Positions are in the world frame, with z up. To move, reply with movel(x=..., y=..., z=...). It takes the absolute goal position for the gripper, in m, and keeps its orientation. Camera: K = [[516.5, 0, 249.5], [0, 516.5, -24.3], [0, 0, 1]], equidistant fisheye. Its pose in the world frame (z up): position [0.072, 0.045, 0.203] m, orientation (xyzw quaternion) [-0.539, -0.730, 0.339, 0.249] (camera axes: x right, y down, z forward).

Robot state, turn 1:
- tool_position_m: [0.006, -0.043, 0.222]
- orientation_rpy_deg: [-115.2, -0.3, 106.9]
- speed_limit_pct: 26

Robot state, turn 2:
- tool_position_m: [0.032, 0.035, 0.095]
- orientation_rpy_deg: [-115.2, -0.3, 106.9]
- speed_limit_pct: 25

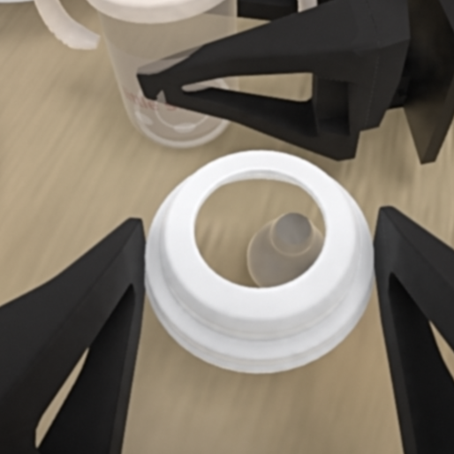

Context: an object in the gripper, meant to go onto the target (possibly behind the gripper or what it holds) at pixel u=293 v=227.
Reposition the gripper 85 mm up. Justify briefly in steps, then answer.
Now at [0.032, 0.035, 0.095]
Move by [0.000, 0.000, 0.085]
x: 0.032 + 0.000 = 0.032
y: 0.035 + 0.000 = 0.035
z: 0.095 + 0.085 = 0.180
Final answer: movel(x=0.032, y=0.035, z=0.180)
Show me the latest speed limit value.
25%
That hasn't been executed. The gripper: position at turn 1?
[0.006, -0.043, 0.222]
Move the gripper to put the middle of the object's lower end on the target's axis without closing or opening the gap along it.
movel(x=0.014, y=0.039, z=0.095)
